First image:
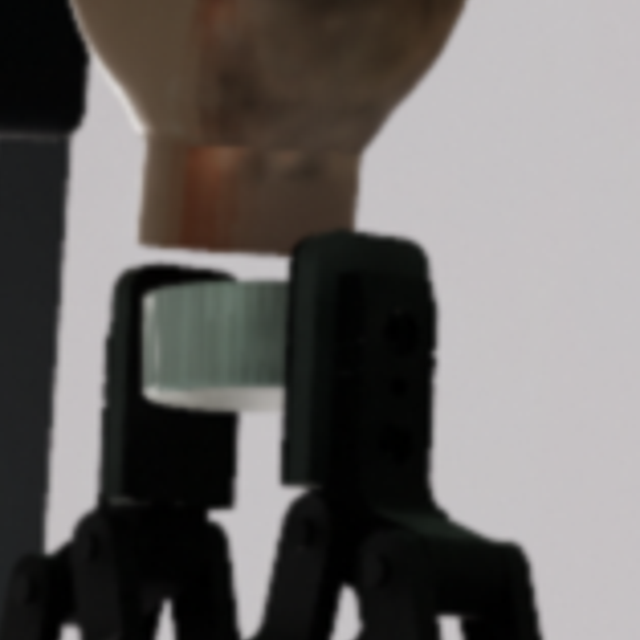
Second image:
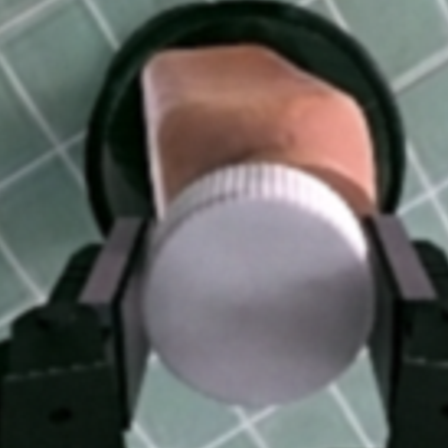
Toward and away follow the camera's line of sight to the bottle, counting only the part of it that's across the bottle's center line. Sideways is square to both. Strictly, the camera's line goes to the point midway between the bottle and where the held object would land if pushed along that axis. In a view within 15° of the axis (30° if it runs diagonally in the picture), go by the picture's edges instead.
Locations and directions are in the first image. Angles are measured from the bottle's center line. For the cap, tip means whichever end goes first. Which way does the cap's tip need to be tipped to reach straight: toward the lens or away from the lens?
Toward the lens, by 9.9°.
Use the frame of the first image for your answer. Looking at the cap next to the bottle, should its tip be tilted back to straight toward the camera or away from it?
Its tip should be tilted back toward the camera.
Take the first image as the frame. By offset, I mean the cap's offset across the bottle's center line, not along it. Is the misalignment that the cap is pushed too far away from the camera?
No
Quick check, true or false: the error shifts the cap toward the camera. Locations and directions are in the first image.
True
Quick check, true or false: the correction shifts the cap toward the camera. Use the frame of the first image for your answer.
False
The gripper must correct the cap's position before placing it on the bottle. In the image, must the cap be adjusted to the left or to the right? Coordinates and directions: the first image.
To the left
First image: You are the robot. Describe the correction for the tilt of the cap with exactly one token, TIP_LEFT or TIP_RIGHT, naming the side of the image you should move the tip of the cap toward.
TIP_RIGHT
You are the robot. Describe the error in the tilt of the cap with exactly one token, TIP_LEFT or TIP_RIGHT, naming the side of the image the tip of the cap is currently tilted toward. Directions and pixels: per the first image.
TIP_LEFT
